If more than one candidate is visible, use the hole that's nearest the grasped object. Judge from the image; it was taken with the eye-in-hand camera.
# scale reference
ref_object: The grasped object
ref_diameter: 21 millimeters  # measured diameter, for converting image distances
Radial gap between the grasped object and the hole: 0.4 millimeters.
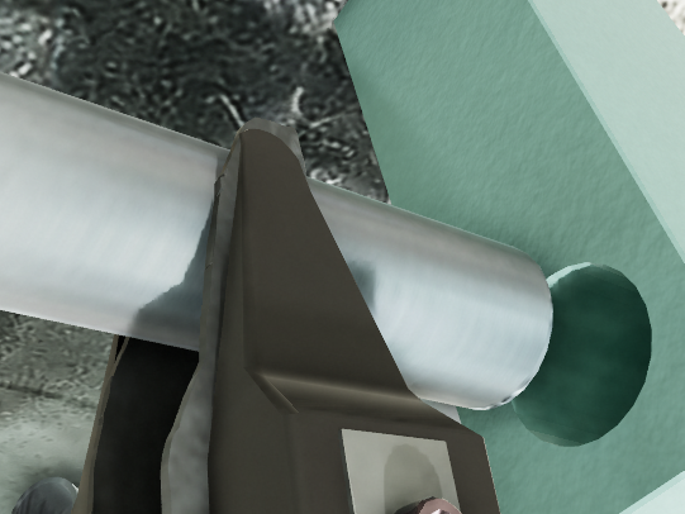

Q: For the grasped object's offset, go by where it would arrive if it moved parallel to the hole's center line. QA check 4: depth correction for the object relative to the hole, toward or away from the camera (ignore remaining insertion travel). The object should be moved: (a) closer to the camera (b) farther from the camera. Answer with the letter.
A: a

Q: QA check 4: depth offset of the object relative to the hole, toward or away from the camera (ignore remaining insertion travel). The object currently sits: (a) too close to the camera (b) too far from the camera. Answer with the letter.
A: b

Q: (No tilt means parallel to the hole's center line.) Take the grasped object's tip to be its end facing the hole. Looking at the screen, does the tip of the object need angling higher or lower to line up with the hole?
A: Lower

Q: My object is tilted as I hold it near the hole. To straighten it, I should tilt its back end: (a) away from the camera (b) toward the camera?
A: a
